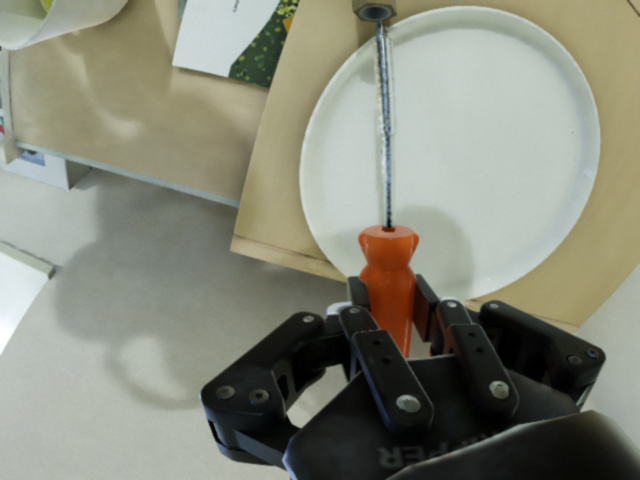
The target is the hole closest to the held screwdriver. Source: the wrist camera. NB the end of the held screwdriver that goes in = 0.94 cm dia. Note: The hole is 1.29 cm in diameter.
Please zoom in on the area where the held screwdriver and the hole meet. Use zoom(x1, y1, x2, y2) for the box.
zoom(320, 0, 420, 100)
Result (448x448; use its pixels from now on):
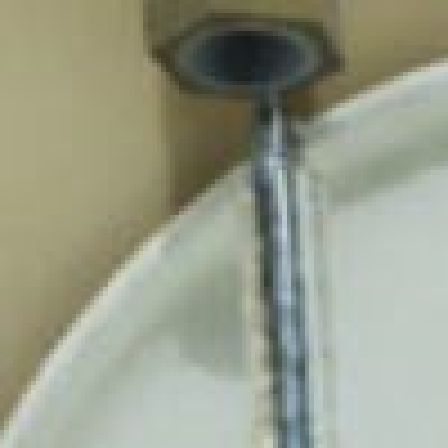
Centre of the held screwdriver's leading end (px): x=270, y=88
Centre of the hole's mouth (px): x=247, y=59
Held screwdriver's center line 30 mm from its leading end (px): x=290, y=345
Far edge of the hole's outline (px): x=250, y=85
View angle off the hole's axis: 60 deg
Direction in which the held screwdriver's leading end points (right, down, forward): [-0.05, -0.95, -0.30]
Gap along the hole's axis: 5.6 mm
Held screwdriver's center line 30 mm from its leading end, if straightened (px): x=288, y=338
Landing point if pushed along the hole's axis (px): x=266, y=45
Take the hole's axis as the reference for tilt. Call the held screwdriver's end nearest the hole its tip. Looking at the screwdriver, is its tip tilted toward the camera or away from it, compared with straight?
toward
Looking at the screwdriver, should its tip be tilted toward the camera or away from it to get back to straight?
away
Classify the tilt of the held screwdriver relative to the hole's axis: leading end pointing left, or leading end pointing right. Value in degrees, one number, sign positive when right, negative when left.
0
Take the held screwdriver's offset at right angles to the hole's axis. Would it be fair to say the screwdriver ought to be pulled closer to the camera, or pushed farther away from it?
pushed
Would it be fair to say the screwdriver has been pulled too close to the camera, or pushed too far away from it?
pulled
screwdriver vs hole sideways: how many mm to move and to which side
2.2 mm, left
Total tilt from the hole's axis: 6 deg
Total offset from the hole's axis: 3.7 mm
